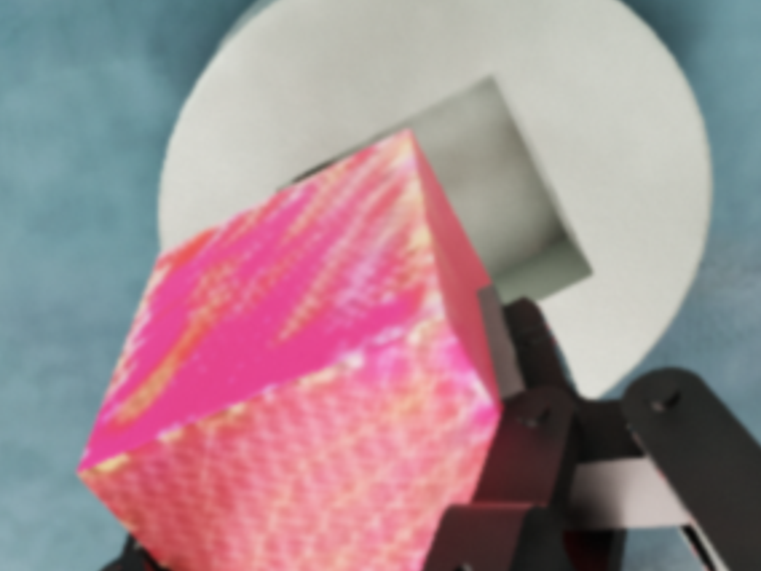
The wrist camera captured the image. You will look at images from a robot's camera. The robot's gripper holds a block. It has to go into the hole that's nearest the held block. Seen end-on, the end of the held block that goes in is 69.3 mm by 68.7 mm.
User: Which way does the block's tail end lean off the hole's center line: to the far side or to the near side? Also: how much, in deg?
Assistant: Far side, 4.4 deg
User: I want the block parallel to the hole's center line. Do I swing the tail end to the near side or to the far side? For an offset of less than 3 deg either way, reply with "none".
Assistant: Near side
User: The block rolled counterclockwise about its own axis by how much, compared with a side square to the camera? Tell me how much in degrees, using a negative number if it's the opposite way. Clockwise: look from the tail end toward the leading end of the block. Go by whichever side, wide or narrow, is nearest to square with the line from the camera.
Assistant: +27.4
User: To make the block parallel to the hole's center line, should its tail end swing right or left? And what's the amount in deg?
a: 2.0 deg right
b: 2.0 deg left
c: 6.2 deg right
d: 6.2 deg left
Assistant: a
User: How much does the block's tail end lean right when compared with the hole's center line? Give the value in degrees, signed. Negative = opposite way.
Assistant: -2.0
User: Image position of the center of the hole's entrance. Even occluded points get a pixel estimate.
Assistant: (439, 232)
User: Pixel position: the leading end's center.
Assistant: (348, 299)
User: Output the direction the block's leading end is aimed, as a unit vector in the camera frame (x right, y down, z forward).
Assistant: [-0.03, -0.43, 0.90]
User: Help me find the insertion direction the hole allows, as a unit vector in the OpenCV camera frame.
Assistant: [-0.06, -0.36, 0.93]
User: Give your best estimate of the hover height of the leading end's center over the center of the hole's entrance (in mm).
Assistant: 34.2 mm
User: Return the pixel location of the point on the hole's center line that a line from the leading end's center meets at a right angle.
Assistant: (458, 291)
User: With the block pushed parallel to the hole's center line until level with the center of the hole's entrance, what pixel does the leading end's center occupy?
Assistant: (344, 239)
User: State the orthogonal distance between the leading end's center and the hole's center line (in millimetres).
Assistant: 27.7 mm
